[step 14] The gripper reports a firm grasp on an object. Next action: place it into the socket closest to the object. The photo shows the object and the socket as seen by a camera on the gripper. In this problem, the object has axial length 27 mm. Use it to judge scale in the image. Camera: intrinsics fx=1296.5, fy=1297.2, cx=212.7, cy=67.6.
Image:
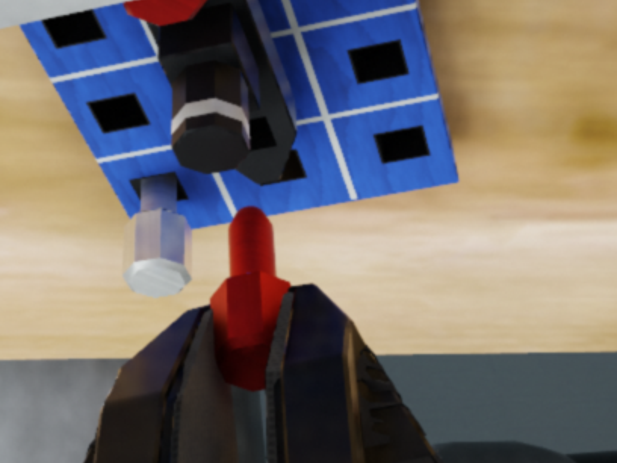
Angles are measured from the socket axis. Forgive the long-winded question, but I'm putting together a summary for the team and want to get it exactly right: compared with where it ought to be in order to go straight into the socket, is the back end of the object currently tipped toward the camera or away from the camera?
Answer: Toward
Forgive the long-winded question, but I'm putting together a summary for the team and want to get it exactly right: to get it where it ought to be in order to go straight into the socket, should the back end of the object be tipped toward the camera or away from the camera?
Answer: Away
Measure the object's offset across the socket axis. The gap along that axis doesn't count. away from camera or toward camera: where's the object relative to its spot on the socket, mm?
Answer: toward camera, 8.0 mm
